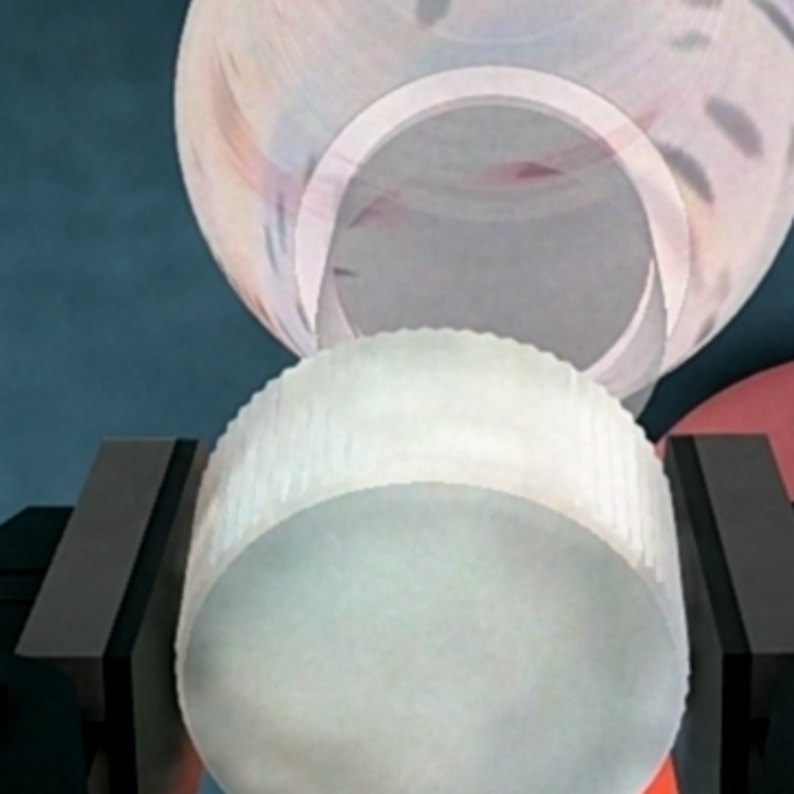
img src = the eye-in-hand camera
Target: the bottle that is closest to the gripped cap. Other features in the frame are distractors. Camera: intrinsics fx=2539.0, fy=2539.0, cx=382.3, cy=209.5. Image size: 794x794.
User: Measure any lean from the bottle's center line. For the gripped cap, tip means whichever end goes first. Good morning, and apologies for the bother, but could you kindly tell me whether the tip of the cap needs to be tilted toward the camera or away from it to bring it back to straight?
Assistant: Away
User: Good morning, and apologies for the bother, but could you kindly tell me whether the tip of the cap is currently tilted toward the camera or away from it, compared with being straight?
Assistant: Toward
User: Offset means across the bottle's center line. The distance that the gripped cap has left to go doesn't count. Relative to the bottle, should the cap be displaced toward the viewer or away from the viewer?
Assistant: Toward the viewer
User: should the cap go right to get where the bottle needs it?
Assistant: yes
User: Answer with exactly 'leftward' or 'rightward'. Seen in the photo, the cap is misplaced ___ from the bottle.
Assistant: leftward
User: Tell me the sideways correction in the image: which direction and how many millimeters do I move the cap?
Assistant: Right, 3.4 mm
